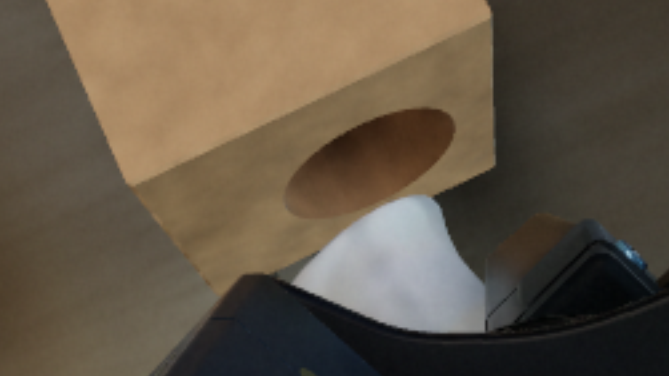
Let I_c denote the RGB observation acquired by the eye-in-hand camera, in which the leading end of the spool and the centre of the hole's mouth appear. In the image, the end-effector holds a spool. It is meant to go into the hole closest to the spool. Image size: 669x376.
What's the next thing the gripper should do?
Tilt the spool's rear end 14° to the left, pivoting on its leading end. Shift the spool 9.0 mm to the right and 17.8 mm away from the viewer. Then push it straight in.
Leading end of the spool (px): (354, 269)
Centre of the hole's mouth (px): (370, 166)
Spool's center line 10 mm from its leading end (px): (399, 321)
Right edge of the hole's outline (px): (454, 123)
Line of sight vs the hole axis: 66°
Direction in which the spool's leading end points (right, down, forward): [-0.63, -0.72, 0.28]
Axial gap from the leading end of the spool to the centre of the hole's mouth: 20.8 mm
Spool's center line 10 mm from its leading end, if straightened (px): (384, 331)
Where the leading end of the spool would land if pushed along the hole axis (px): (294, 148)
